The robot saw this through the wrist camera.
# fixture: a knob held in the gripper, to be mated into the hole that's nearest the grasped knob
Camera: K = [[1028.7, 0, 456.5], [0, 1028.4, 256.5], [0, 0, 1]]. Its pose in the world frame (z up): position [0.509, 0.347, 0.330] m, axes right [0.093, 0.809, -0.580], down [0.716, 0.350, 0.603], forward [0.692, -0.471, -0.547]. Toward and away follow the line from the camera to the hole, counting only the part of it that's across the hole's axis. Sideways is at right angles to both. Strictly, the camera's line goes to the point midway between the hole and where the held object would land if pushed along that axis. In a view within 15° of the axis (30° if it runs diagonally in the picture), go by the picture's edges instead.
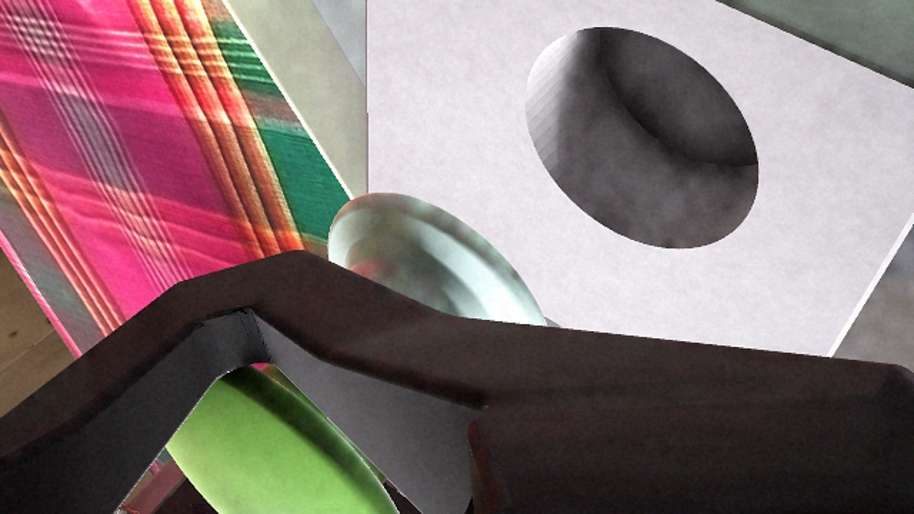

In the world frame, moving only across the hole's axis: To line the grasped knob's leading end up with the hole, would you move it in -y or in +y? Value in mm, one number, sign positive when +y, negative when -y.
7.8
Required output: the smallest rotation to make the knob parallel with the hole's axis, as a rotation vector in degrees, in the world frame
[0, 0, 0]
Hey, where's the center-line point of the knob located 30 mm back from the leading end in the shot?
(266, 485)
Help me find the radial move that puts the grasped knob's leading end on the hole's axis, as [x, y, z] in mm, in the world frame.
[-3.6, 7.8, 0.0]
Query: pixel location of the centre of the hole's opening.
(634, 144)
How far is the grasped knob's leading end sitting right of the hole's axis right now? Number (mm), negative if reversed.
-4.7
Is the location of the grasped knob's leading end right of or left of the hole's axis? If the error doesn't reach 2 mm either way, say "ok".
left
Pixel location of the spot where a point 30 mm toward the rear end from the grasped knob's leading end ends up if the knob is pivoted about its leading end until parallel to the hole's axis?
(265, 485)
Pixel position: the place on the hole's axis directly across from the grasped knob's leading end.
(494, 301)
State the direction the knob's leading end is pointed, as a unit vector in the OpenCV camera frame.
[0.57, -0.60, 0.55]
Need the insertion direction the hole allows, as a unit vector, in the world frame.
[0.00, 0.00, -1.00]
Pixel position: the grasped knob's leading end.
(441, 298)
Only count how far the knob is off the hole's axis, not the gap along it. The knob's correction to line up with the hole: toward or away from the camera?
Toward
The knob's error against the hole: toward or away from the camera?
Away
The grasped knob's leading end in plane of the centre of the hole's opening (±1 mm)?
no
